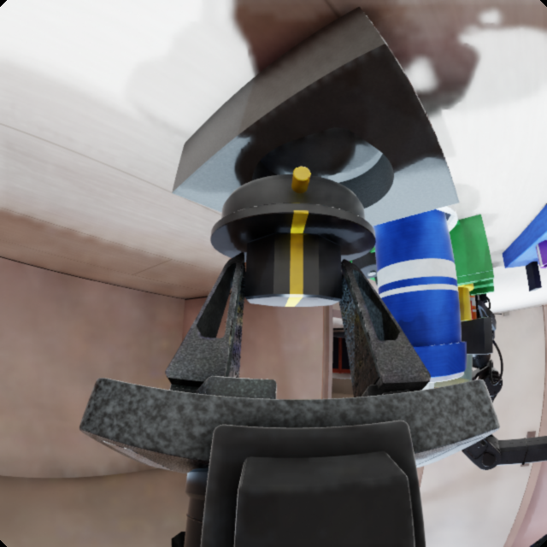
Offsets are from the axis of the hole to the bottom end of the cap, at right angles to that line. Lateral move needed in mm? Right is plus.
17 mm
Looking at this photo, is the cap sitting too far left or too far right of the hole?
It's sitting too far left.
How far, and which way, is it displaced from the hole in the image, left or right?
17 mm left
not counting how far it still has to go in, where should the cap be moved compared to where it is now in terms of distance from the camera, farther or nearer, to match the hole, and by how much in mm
farther, 10 mm
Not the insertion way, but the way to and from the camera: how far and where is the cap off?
10 mm too close to the camera
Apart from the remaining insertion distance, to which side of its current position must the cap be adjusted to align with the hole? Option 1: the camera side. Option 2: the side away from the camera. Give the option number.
2
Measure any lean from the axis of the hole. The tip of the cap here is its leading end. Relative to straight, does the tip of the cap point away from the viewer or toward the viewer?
toward
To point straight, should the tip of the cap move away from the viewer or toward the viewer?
away
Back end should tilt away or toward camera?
toward
